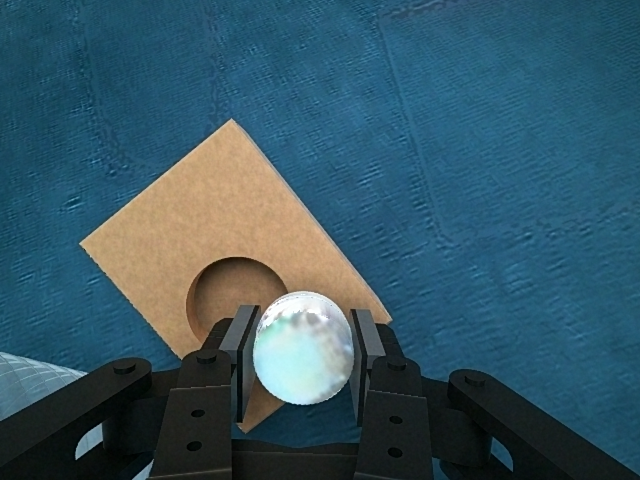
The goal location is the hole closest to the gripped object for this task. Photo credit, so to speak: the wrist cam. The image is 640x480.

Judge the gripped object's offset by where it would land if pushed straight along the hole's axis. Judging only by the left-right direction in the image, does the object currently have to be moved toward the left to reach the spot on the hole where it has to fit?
Yes
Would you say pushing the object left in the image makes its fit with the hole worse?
No
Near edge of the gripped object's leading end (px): (317, 292)
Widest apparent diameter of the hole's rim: 106 px
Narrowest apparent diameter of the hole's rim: 101 px
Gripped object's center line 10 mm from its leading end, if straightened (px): (303, 344)
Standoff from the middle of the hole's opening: 8.9 mm
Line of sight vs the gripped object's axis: 21°
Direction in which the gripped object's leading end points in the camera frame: [-0.02, -0.16, 0.99]
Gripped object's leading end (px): (304, 334)
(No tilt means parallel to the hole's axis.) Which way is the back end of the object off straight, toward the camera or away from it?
Away from the camera, by 3°.
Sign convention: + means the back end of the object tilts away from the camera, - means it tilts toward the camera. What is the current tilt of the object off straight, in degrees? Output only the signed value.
+3
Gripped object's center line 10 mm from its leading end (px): (303, 346)
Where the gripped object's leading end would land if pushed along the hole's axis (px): (304, 326)
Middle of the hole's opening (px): (238, 308)
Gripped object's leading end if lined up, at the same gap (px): (234, 315)
